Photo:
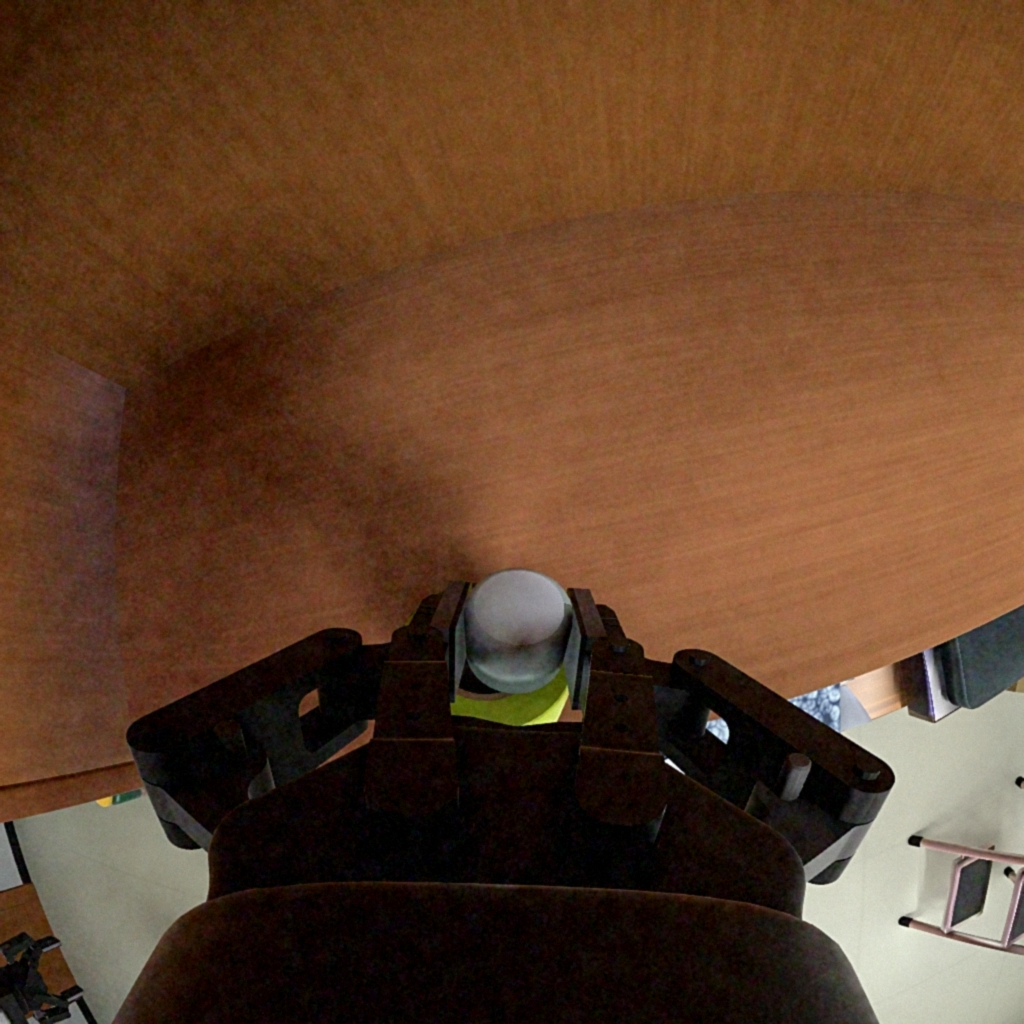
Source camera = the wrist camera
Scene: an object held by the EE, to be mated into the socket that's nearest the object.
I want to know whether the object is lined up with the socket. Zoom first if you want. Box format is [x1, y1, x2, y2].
[350, 540, 640, 830]
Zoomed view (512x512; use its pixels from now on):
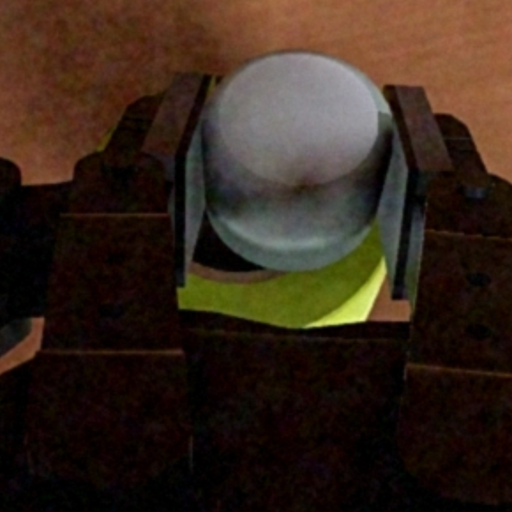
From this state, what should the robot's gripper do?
Shift the object 9.5 mm left and 1.0 mm away from the camera. Then guide it straight in.
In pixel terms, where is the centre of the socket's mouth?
[238, 195]
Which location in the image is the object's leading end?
[291, 192]
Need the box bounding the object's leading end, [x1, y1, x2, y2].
[204, 121, 377, 271]
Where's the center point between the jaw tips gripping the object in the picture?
[295, 144]
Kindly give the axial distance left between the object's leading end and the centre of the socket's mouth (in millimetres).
3.7
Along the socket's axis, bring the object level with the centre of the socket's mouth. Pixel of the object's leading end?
[290, 203]
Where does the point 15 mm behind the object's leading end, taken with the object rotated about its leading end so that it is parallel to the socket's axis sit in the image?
[296, 145]
